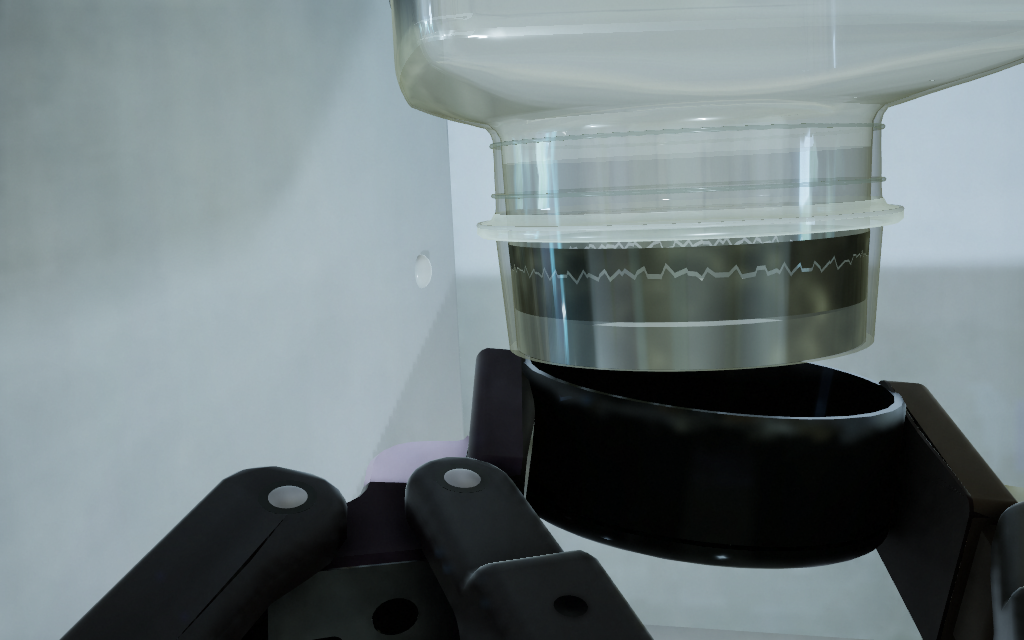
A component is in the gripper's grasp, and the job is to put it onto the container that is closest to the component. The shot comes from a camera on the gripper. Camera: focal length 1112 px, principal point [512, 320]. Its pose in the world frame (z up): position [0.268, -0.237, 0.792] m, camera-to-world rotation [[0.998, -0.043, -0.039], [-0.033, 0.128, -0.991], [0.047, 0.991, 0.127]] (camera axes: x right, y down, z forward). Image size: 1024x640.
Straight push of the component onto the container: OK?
No. Swing the component's tail end 8° right, pivoting on its leading end. Shift the component 3 mm left and 9 mm closer to the camera. Then slide it straight on.

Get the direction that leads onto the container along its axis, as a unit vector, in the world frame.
[0.00, 0.00, -1.00]

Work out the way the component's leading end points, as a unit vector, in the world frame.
[0.13, 0.01, -0.99]

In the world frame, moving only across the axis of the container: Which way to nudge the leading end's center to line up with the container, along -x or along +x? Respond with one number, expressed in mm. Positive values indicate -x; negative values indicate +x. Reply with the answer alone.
4

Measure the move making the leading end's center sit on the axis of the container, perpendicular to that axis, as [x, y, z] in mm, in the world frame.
[-3.7, 8.4, 0.0]
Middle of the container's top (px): [687, 340]
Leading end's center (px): [707, 373]
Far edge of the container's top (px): [688, 316]
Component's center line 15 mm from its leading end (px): [696, 474]
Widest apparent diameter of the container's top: 368 px
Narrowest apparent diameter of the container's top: 56 px
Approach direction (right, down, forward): [-0.05, -0.99, -0.13]
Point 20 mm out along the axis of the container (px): [691, 483]
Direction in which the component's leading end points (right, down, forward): [0.08, -0.99, -0.14]
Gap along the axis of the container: 6 mm
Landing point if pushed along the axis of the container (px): [706, 330]
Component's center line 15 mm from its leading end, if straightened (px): [710, 474]
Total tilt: 8°
